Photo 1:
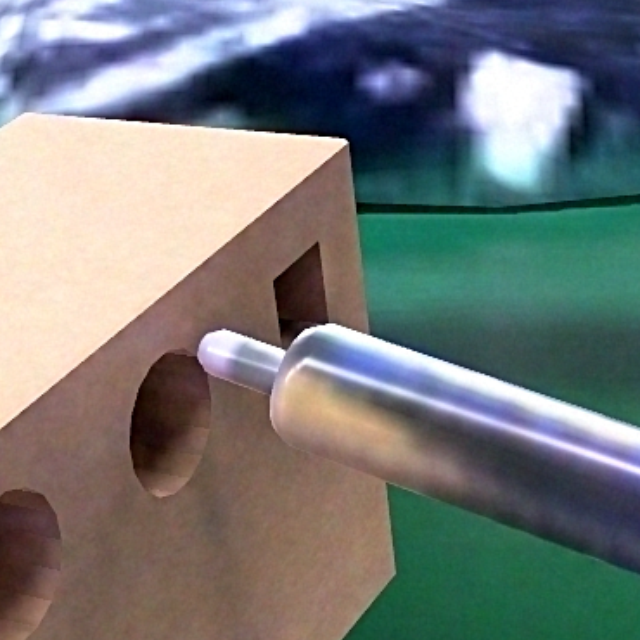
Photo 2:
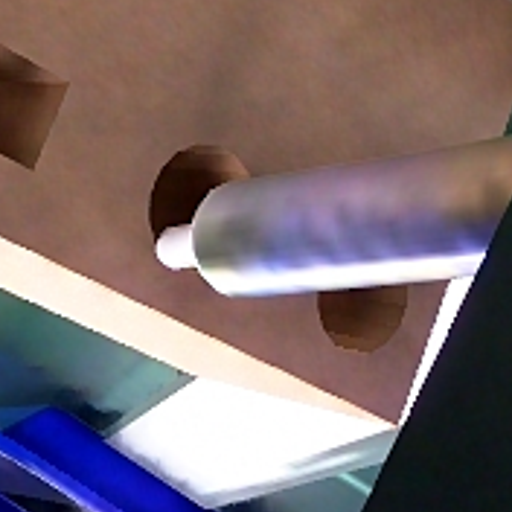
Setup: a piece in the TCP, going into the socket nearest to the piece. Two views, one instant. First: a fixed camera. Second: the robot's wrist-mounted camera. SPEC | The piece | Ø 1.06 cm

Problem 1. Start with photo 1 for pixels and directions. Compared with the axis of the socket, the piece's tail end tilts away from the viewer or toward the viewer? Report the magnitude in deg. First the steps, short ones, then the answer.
If it were straight, the piece would be seen about 59° from end-on
It's seen about 64° from end-on
Its tail end leans 64 - 59 = 5° away from the viewer, so its leading end points toward the viewer
So: Away, 5 degrees
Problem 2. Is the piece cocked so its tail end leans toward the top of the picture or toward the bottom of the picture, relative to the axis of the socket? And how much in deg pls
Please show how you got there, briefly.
Leading end at (205, 347)
30 mm back along its center line: (528, 461)
If it were straight, that would be at (534, 396)
The difference has a component of 65.7 px toward the bottom of the picture
At about 12.81 px/mm, that's 65.7 / 12.81 = 5.1 mm
Its tail end leans asin(5.1 / 30) = 10° that way, so its leading end points toward the top of the picture
So: Down, 10 degrees
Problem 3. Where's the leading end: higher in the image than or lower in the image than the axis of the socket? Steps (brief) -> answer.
Leading end at (205, 347), socket at (171, 423)
Gap along the axis ≈ 2.2 mm
Pushed straight in, it lands at (184, 344)
Its miss has a component of 79.4 px toward the top of the picture
Scale that way ≈ 11.69 px/mm
Offset = 79.4 / 11.69 = 6.8 mm
So: Higher
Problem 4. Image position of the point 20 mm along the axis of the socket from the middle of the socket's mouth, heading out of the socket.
(379, 458)
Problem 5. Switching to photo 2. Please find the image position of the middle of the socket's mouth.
(203, 208)
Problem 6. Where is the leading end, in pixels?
(166, 248)
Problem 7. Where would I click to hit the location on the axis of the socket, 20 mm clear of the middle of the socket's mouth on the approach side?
(330, 223)
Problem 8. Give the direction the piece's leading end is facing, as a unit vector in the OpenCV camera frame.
[-0.69, 0.11, 0.71]
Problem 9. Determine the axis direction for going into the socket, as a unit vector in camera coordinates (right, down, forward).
[-0.63, -0.06, 0.78]
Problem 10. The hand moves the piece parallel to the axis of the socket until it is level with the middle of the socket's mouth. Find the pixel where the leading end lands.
(154, 247)
